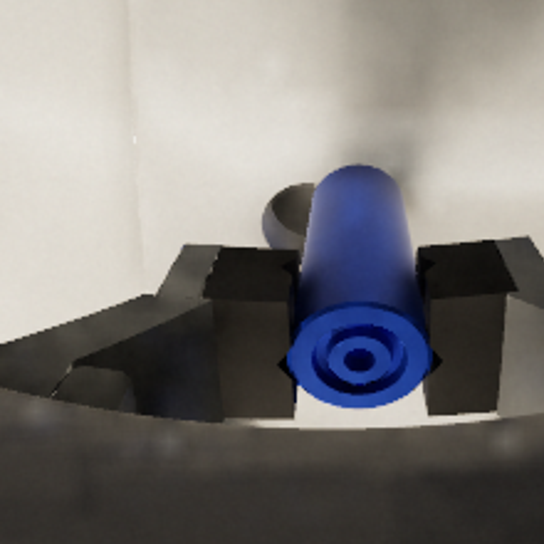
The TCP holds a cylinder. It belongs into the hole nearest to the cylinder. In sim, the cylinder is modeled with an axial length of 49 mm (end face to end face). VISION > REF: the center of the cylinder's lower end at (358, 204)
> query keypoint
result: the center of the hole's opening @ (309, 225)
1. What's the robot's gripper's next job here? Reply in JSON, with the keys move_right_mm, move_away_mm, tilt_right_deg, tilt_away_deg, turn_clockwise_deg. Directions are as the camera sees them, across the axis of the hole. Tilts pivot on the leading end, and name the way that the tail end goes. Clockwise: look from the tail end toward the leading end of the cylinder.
{"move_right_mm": -8.4, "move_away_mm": 4.8, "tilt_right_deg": 1, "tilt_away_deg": -1, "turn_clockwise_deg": 0}
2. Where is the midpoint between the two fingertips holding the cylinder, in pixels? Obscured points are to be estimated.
(358, 287)
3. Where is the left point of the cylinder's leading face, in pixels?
(312, 202)
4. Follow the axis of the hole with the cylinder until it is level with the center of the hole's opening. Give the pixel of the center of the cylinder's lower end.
(357, 204)
